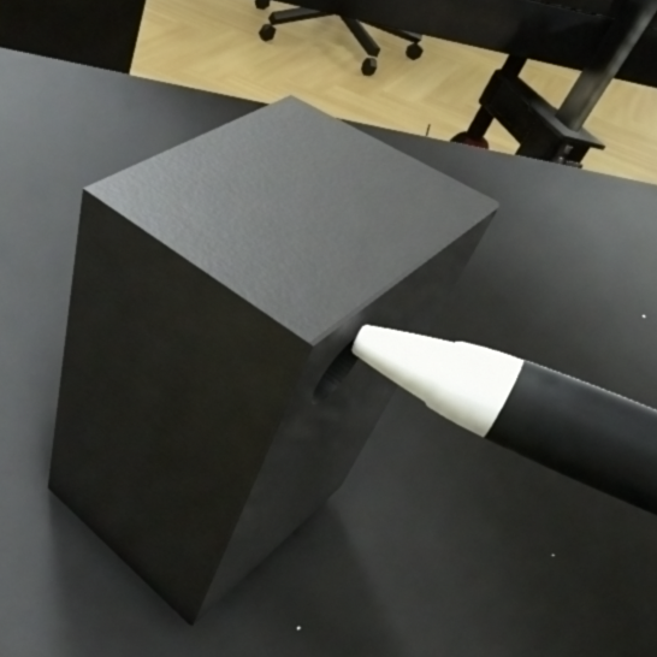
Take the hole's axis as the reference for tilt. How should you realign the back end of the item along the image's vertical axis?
Tilt it down
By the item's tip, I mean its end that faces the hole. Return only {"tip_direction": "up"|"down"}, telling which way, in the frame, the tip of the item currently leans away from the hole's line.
{"tip_direction": "down"}
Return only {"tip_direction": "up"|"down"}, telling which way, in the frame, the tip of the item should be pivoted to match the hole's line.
{"tip_direction": "up"}
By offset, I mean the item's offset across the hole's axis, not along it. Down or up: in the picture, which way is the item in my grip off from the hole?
up
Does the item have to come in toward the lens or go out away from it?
out
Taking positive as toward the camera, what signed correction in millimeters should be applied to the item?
-8 mm
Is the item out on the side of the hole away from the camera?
No
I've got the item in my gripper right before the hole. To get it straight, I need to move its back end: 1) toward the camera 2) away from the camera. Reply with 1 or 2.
1
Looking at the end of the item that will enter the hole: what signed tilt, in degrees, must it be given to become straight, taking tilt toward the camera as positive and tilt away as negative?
-7°
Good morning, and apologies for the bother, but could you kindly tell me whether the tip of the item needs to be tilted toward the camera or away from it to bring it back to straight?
Away
